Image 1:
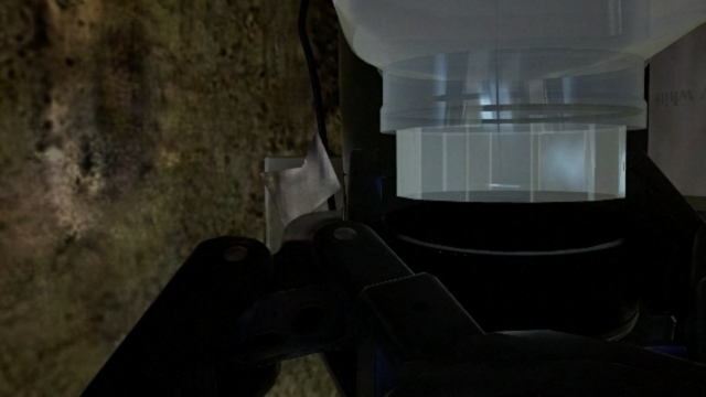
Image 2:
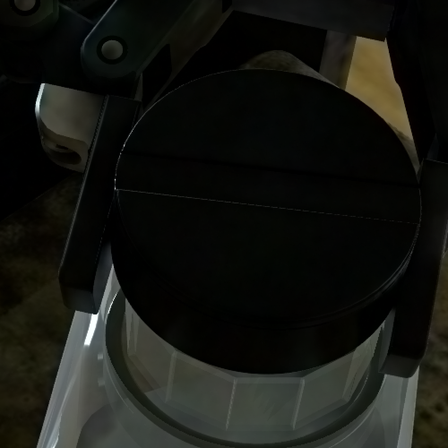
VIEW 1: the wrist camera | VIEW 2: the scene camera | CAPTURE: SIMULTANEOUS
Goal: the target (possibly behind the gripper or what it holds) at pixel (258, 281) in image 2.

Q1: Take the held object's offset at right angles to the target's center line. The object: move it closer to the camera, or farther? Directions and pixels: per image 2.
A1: Closer
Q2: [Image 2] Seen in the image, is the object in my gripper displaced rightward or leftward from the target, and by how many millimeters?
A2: Leftward, 1 mm
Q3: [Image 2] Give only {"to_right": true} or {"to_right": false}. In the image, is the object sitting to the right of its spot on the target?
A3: {"to_right": false}
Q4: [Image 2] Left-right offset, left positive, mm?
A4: 1 mm
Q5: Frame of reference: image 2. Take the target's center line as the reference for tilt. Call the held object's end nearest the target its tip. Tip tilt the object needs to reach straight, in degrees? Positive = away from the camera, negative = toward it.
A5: -7.7°
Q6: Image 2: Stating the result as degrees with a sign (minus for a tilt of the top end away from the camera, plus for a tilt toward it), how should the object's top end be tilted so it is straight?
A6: -7.7°
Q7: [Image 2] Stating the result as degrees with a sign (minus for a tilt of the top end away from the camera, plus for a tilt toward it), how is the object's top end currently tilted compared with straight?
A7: +7.7°
